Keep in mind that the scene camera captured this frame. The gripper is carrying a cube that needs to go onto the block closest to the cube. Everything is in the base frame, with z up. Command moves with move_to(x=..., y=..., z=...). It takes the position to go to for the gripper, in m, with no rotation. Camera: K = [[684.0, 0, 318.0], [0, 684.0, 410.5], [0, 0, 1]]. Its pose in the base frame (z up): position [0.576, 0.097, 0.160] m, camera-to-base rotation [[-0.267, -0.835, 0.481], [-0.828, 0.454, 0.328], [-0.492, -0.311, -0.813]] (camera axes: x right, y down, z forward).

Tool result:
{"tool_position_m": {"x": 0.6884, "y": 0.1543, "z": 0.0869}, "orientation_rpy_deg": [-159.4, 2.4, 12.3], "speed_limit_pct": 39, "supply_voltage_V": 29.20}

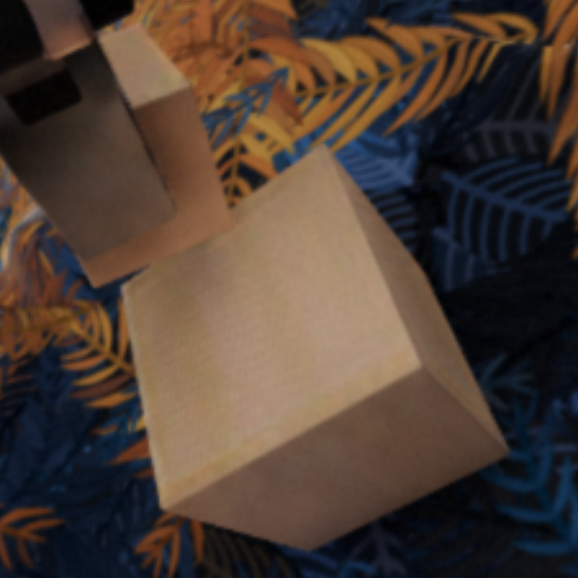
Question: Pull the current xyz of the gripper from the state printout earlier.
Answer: {"x": 0.6884, "y": 0.1543, "z": 0.0869}

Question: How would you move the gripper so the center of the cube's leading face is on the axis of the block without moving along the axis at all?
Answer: move_to(x=0.6645, y=0.1457, z=0.0869)
